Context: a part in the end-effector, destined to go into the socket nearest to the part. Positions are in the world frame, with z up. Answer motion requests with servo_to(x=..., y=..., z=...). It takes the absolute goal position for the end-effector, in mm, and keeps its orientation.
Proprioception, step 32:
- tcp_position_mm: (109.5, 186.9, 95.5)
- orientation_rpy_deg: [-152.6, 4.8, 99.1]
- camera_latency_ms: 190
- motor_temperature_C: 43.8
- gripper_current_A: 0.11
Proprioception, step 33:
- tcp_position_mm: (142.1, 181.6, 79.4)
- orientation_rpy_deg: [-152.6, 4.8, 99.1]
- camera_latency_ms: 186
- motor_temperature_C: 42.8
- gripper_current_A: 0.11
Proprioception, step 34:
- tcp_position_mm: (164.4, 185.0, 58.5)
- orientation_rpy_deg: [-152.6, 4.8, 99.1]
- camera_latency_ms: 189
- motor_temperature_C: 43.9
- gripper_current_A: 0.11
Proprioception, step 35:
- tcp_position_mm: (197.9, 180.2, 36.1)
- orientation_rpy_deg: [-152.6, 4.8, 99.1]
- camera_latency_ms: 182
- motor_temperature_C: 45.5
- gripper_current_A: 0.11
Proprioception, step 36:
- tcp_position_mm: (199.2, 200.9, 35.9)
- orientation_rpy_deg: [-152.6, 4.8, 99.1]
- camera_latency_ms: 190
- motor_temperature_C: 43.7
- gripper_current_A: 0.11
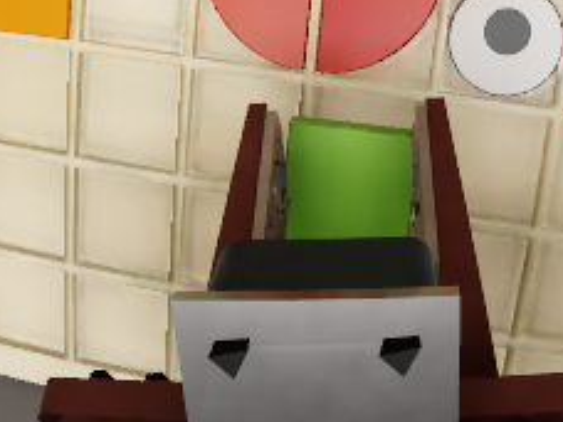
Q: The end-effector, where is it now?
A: (199.2, 200.9, 35.9)

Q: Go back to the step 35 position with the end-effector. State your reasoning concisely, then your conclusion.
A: Now at (199.2, 200.9, 35.9)
Move by (-1.3, -20.7, 0.2)
x: 199.2 - 1.3 = 197.9
y: 200.9 - 20.7 = 180.2
z: 35.9 + 0.2 = 36.1
Answer: servo_to(x=197.9, y=180.2, z=36.1)

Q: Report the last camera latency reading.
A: 190 ms
